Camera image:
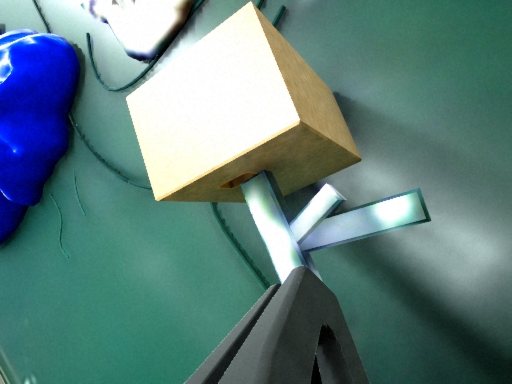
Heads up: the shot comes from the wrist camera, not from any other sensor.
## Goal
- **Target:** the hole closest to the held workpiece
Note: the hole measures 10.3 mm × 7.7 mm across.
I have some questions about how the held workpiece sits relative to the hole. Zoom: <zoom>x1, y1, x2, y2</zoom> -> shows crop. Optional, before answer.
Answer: <zoom>170, 130, 340, 300</zoom>
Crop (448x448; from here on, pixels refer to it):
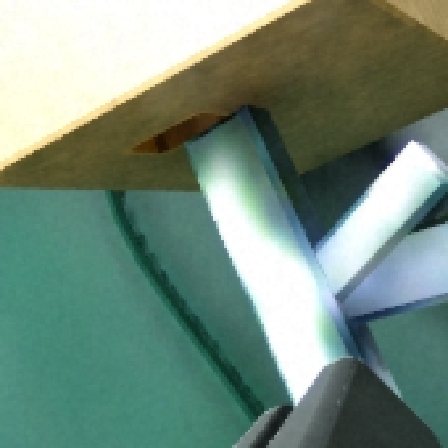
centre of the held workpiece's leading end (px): (225, 124)
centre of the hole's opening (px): (181, 134)
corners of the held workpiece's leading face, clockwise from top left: (177, 139), (243, 103), (272, 110), (208, 144)
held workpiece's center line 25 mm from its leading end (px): (306, 336)
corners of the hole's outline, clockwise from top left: (126, 150), (201, 112), (234, 118), (163, 153)
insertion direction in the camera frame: [-0.33, -0.92, 0.21]
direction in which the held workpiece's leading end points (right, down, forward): [-0.34, -0.91, 0.25]
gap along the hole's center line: 0.7 mm
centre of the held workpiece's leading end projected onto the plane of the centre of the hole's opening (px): (223, 119)
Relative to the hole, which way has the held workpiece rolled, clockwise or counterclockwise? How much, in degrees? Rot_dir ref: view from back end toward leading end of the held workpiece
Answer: counterclockwise, 1 degree
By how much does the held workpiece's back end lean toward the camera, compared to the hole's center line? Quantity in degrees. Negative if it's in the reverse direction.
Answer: 2
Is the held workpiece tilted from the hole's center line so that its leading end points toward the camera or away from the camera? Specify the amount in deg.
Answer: away, 2 degrees
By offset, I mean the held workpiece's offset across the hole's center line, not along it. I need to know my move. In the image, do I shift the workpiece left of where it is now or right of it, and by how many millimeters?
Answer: Left of it, 5.0 mm
